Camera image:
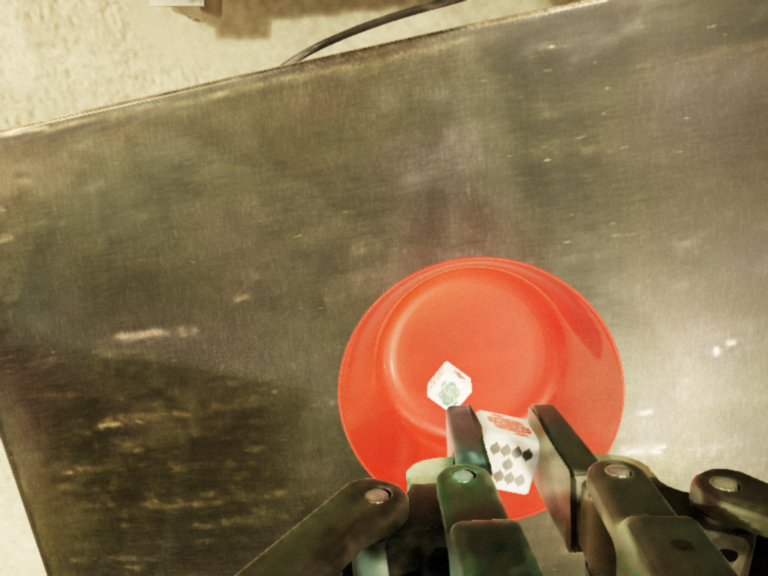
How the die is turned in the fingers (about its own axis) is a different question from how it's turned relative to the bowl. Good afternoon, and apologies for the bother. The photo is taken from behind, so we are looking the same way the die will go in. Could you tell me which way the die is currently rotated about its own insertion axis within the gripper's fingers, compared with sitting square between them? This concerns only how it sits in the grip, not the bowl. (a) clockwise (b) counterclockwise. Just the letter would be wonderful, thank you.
a
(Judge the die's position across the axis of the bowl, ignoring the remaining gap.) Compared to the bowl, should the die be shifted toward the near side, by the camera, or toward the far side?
Toward the far side, 17 mm.
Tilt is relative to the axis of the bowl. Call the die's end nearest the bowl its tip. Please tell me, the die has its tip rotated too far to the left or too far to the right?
Too far to the left.
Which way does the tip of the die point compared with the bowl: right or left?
Left
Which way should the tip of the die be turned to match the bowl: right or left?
Right
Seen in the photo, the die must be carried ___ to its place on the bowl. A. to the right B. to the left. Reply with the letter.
B
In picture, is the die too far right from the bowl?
Yes
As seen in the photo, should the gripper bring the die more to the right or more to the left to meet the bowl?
It should bring it more to the left.
